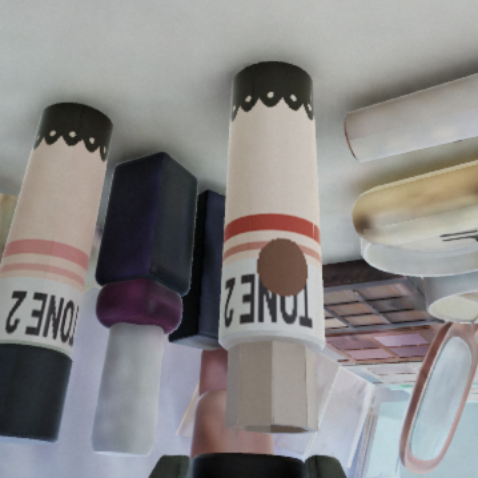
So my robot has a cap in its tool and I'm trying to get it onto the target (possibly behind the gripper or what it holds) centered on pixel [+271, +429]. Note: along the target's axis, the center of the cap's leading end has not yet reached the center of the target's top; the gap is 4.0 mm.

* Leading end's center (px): [248, 458]
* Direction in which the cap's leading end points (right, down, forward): [0.04, -0.82, 0.57]
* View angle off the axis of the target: 84 degrees
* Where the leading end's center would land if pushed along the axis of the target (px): [249, 432]

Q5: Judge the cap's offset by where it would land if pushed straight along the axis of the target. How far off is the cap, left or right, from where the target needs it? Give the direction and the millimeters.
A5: 4 mm left

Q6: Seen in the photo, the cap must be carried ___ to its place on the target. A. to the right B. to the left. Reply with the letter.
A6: A

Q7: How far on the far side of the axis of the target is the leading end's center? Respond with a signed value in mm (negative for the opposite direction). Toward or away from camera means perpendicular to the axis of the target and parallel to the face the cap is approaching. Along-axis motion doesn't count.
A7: 7

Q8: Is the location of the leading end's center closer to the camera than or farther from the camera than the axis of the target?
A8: Farther

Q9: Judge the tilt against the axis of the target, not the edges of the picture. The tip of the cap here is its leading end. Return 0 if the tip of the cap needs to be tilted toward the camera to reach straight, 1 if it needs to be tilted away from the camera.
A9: 0

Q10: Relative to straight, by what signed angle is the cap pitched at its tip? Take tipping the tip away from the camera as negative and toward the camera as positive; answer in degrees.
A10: -2°

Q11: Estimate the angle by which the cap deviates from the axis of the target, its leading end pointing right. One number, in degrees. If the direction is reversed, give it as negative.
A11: -1
